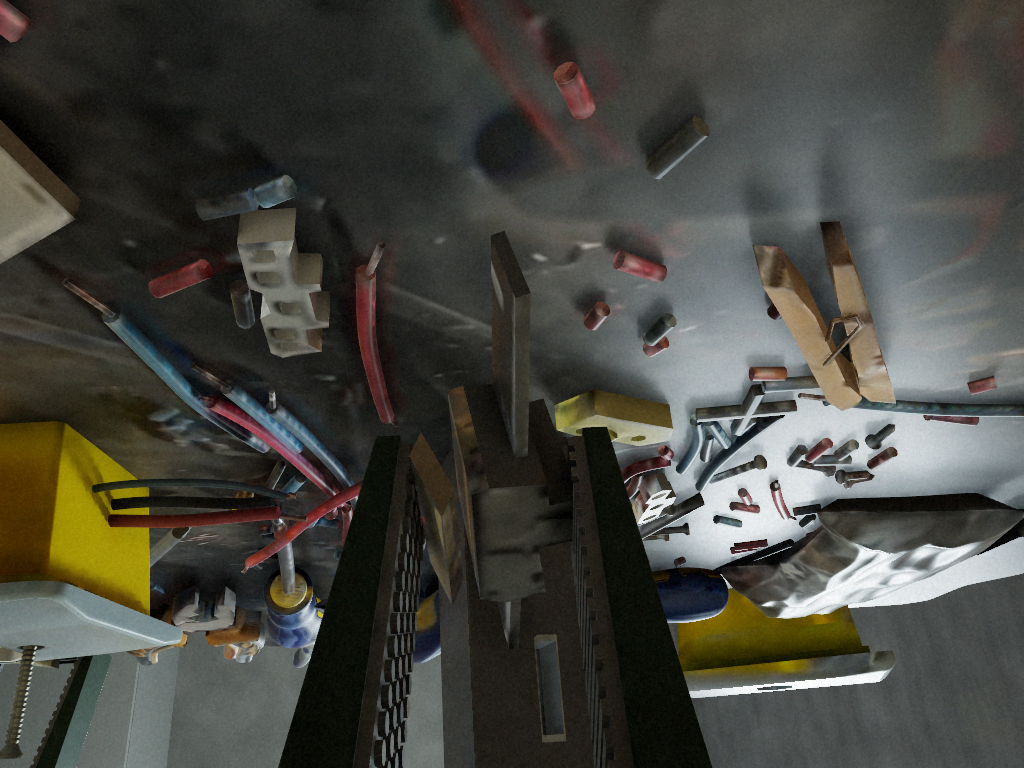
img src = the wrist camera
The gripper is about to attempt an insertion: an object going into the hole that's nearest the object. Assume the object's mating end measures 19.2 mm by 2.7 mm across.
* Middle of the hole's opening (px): (549, 686)
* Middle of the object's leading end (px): (505, 614)
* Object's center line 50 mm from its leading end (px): (502, 472)
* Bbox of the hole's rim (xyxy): [536, 640, 564, 735]
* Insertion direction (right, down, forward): [-0.27, 0.43, 0.86]
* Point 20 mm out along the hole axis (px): (576, 677)
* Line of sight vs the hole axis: 18.8°
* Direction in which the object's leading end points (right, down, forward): [0.01, 0.75, 0.66]
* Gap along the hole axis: 12.4 mm
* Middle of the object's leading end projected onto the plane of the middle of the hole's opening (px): (492, 623)

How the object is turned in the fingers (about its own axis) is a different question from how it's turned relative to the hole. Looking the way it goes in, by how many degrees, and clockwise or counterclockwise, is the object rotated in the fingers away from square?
It's rotated 11.1° counterclockwise away from square.

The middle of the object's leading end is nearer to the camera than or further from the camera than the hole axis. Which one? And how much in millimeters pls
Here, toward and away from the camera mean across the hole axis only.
Nearer, 6.8 mm

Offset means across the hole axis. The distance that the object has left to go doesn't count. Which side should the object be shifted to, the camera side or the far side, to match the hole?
The far side, 6.8 mm.

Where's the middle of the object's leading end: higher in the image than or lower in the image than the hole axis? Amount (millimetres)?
Higher, 19.7 mm

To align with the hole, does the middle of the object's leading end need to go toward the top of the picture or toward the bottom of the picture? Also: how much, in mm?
Down, 19.7 mm

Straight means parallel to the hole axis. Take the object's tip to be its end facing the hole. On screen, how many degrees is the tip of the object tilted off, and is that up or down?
26.7°, down

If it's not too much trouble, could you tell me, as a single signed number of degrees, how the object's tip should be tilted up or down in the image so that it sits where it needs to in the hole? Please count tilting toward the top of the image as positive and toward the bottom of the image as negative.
+26.7°

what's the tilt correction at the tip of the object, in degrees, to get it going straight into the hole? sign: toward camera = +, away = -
+3.6°

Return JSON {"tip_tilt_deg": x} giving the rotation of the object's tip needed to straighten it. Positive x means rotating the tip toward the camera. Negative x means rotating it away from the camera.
{"tip_tilt_deg": 3.6}

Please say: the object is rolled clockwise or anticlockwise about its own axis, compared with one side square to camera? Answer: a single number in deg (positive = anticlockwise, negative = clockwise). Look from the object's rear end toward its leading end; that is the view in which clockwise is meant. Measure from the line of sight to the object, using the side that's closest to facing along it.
+11.3

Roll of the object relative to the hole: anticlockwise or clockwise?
Anticlockwise

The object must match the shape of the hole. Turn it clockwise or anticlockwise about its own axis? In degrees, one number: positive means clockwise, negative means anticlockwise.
+5.5
